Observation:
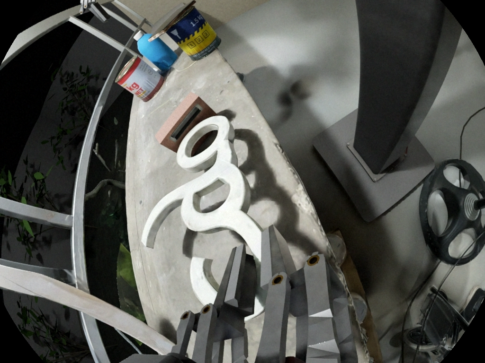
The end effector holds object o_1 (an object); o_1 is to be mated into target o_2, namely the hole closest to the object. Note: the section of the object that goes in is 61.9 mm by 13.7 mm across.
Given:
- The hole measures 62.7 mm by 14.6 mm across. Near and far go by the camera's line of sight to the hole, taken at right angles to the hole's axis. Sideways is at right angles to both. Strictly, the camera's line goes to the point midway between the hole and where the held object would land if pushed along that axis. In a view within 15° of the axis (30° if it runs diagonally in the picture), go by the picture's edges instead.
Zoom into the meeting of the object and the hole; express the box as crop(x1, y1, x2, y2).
crop(120, 20, 340, 240)
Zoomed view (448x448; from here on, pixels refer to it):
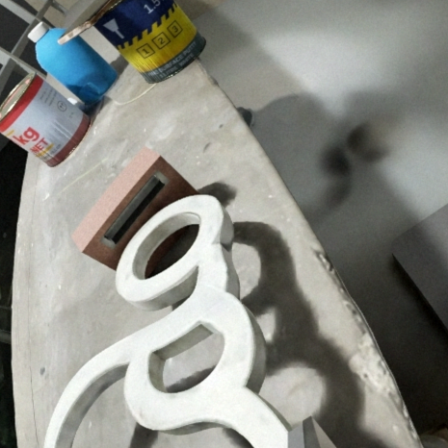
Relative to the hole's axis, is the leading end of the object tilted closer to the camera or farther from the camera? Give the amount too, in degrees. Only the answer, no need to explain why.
10 degrees farther
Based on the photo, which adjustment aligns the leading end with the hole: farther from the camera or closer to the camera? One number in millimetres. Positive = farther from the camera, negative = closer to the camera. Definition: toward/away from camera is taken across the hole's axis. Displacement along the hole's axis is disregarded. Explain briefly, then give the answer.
Leading end at (160, 219), hole at (134, 210)
Gap along the axis ≈ 9.0 mm
Pushed straight in, it lands at (155, 215)
Its miss has a component of 19.2 px farther from the camera
Scale that way ≈ 0.99 px/mm
Offset = 19.2 / 0.99 = 19.4 mm
=> -19.4
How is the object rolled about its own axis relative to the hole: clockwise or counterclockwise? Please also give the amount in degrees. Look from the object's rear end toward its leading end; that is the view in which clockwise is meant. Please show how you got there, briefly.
Across its leading end, its midline runs from (150, 227) to (171, 210)
Matched to the hole, that would run from (150, 227) to (170, 210)
So it's rolled about 2° clockwise
=> 2 degrees clockwise
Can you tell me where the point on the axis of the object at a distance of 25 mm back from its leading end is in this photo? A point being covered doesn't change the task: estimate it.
(164, 236)
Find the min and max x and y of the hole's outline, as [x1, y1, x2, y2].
[103, 174, 165, 244]
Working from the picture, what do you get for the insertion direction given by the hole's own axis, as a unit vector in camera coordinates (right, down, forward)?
[-0.61, -0.60, 0.51]
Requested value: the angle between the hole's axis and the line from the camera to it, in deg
34
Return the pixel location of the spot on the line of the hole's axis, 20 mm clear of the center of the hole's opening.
(144, 219)
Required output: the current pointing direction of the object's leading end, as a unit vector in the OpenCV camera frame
[-0.28, -0.74, 0.61]
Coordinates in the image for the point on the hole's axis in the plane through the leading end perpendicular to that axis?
(138, 214)
